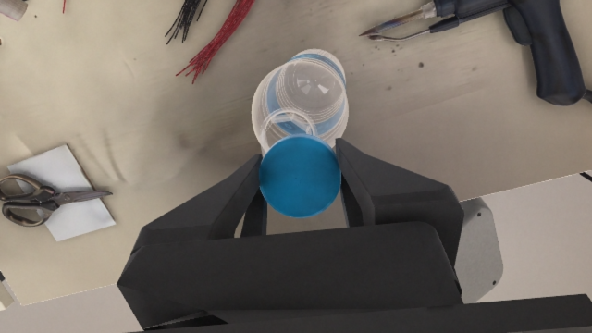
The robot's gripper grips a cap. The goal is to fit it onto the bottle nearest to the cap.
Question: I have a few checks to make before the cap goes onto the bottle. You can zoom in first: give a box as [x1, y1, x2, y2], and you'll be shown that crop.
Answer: [220, 80, 390, 250]
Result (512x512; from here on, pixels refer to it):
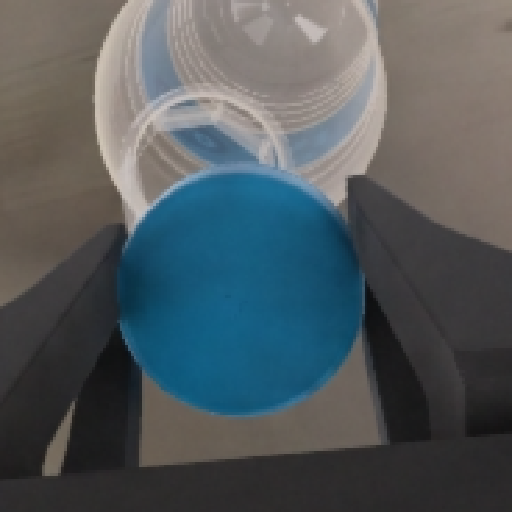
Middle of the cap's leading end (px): x=243, y=279
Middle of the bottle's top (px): x=196, y=193
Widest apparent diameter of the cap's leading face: 234 px
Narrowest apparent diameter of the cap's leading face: 228 px
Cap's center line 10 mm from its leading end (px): x=240, y=292
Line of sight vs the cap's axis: 11°
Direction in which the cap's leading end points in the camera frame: [0.06, -0.17, 0.98]
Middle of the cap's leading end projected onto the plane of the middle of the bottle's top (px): x=263, y=205
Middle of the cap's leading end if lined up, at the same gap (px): x=163, y=263
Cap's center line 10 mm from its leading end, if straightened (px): x=235, y=306
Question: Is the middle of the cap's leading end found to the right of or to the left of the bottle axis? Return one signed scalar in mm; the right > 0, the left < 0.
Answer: 11.2
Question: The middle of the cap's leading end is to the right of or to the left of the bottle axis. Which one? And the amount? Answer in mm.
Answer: Right, 11.2 mm
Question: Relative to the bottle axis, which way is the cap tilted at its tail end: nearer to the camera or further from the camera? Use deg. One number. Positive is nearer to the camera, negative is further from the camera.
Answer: 12
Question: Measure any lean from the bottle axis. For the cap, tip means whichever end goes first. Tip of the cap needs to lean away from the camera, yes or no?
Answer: No
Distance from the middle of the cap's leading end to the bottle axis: 11.4 mm
